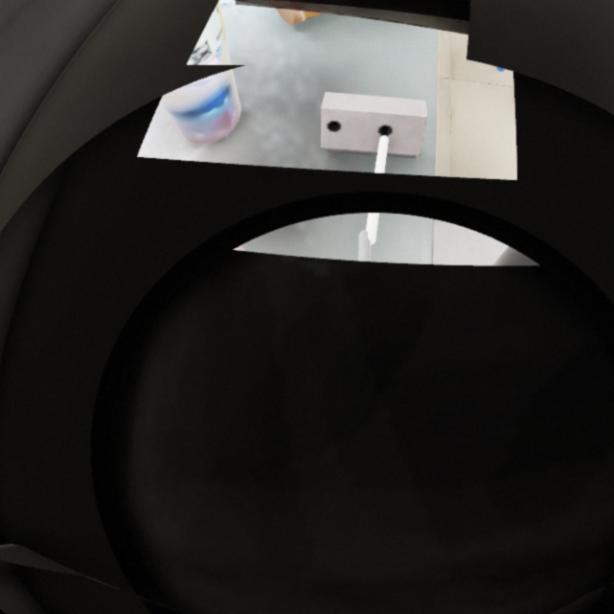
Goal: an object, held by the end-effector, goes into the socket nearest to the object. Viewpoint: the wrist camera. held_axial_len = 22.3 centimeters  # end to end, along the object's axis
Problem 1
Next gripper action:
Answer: It's lined up and straight, so guide it straight in.
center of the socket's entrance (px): [385, 130]
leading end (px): [384, 137]
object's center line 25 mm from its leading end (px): [383, 161]
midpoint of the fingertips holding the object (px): [367, 480]
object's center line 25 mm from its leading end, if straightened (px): [383, 161]
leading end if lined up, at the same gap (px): [385, 137]
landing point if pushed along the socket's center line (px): [384, 130]
